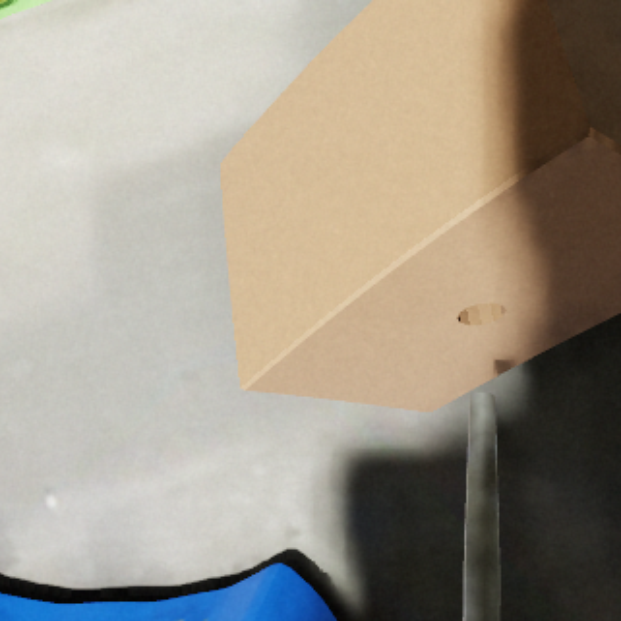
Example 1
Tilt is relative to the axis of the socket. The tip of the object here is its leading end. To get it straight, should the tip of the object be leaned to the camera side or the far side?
Lean it 4° to the far side.
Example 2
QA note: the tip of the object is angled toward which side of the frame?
Right
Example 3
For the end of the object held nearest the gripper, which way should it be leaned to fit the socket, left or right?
right
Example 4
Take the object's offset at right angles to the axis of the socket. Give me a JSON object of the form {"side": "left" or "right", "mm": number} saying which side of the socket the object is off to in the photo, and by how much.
{"side": "left", "mm": 2}
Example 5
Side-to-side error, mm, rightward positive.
-2 mm
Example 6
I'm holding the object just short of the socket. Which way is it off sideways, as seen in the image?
Left.
